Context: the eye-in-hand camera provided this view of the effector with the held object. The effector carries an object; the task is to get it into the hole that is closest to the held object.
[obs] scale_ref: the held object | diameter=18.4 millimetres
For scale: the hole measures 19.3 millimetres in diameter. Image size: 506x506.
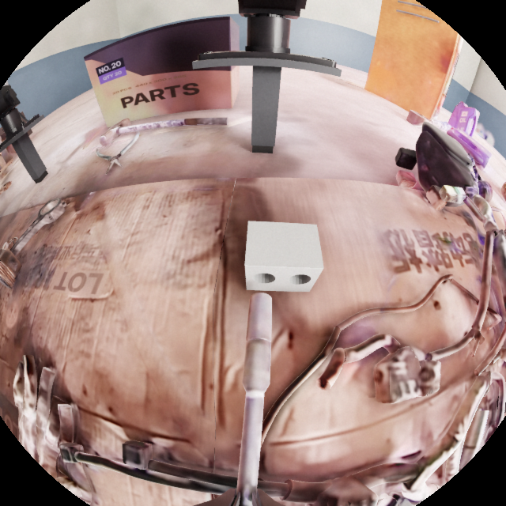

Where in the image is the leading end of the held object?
(260, 298)
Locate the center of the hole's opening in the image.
(263, 278)
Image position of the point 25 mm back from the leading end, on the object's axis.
(259, 325)
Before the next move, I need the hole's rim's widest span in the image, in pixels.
23
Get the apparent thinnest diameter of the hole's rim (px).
10
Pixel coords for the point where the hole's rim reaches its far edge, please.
(263, 283)
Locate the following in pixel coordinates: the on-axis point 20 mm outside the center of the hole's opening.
(263, 301)
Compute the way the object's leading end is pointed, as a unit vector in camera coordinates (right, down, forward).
[0.06, -0.71, 0.70]
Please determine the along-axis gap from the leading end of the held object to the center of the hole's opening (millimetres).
16
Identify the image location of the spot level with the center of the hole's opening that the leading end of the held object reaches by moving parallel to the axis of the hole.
(261, 280)
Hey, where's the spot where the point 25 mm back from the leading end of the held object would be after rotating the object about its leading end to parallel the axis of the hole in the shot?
(259, 327)
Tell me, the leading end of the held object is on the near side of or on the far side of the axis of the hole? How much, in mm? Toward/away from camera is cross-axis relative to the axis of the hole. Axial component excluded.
5 mm to the far side
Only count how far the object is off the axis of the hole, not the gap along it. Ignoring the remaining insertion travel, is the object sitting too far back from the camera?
Yes.
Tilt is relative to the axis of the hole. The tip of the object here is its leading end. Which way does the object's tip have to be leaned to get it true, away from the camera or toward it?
Toward
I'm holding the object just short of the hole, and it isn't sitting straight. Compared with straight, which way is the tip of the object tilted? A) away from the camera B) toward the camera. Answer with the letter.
A
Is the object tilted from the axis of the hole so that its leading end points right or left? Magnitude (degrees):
1 degree right
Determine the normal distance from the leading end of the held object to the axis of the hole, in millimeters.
5
